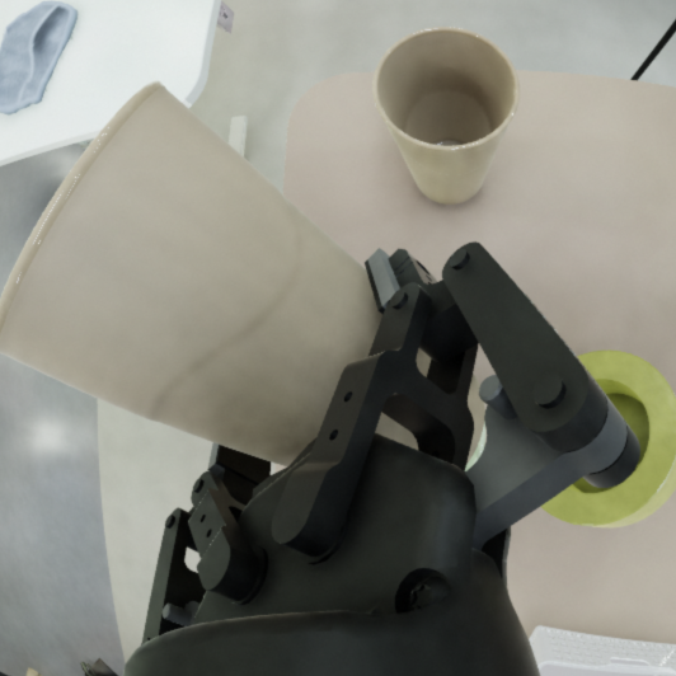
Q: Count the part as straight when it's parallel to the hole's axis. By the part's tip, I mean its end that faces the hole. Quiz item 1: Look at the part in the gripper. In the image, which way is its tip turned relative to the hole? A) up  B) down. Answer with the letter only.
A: B
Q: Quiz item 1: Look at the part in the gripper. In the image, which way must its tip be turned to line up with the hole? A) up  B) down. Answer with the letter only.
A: A
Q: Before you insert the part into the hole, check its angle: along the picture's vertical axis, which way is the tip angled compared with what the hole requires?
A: Down
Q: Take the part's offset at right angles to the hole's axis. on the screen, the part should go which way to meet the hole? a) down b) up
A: b
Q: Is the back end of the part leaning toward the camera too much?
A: No
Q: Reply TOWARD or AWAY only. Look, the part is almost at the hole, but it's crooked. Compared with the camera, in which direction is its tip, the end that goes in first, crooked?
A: TOWARD
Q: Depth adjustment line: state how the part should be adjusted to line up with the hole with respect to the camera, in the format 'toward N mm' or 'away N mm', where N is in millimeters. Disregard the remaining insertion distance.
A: toward 19.4 mm
